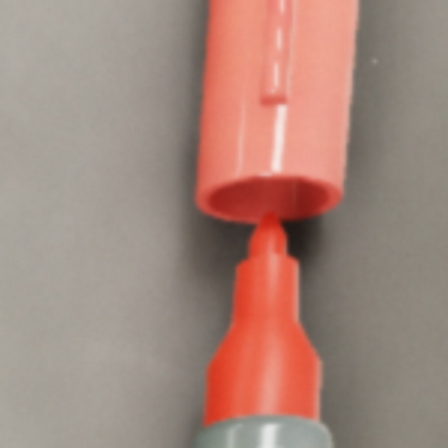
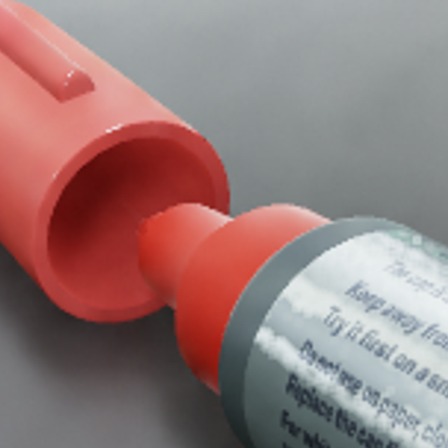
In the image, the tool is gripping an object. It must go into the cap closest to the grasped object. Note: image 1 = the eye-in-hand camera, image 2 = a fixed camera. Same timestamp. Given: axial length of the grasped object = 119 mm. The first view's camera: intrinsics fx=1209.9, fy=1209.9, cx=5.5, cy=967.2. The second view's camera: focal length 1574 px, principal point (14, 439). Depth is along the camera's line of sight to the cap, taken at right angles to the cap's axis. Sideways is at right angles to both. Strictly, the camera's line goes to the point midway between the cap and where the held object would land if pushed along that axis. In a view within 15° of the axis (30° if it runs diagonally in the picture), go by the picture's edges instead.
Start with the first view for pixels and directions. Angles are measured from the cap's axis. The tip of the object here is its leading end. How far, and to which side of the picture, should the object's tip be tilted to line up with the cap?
2° to the right
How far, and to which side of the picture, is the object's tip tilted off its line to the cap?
2° to the left
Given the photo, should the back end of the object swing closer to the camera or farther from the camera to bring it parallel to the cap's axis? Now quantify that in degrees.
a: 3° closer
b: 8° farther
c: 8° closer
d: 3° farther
b
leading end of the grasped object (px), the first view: (269, 213)
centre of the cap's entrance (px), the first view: (268, 200)
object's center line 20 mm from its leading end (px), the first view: (262, 382)
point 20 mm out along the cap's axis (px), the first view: (254, 376)
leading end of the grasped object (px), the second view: (144, 227)
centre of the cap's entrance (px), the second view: (133, 225)
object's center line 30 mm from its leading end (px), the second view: (359, 362)
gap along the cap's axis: 2 mm
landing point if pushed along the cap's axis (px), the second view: (135, 219)
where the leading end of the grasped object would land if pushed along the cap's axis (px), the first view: (270, 199)
